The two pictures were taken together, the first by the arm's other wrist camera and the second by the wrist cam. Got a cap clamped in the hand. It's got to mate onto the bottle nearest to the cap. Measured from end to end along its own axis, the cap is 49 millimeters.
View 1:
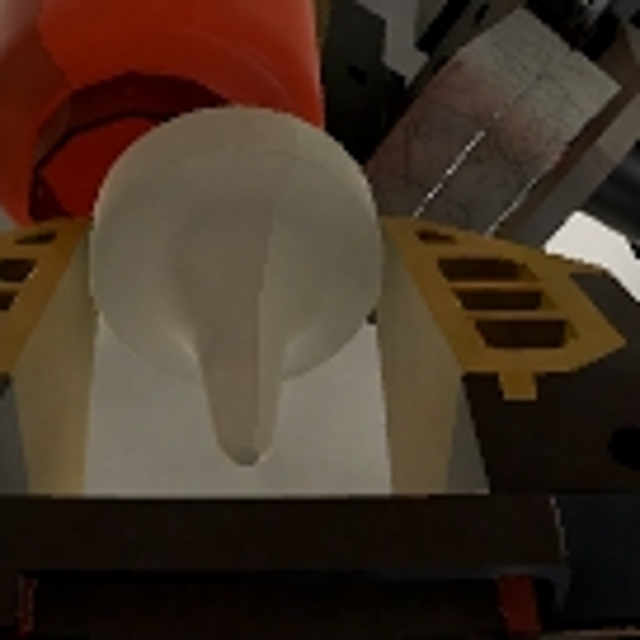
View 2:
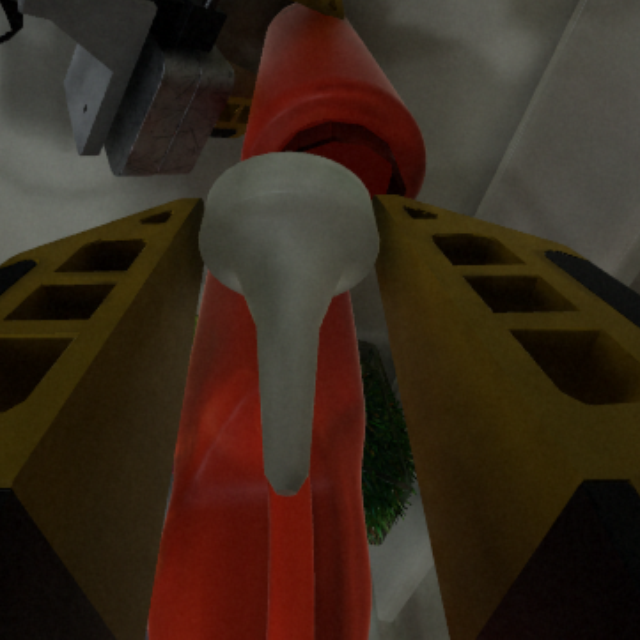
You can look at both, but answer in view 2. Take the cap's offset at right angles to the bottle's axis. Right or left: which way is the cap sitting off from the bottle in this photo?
left
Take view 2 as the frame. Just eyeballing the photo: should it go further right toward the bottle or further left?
It should go further right.
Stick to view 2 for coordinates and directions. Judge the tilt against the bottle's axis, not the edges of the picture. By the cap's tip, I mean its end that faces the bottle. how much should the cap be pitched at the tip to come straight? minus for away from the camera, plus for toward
-11°
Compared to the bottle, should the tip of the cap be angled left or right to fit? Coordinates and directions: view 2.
Left.
